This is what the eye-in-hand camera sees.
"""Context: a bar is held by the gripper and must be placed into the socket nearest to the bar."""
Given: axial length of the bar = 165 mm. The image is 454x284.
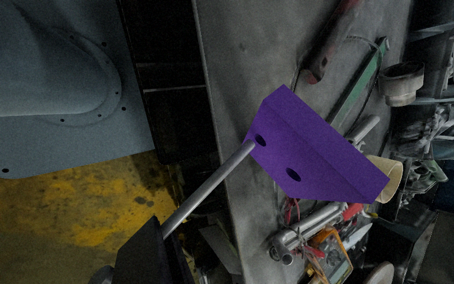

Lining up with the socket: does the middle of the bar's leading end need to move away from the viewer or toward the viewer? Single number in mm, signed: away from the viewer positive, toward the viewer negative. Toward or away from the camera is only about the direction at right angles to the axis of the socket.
-2

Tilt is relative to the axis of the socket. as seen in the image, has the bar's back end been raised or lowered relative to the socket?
it's been lowered.

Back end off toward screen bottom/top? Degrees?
Toward screen bottom, 5°

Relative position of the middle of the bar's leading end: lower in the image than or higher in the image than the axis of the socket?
Higher

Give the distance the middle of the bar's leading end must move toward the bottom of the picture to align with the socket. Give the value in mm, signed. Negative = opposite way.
3
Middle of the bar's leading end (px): [252, 142]
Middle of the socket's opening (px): [259, 139]
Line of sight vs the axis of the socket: 66 degrees
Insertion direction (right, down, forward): [0.76, -0.61, 0.24]
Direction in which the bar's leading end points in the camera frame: [0.70, -0.66, 0.26]
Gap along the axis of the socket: 6 mm
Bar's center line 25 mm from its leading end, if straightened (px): [230, 160]
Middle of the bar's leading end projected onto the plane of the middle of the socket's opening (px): [256, 138]
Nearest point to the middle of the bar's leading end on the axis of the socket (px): [254, 144]
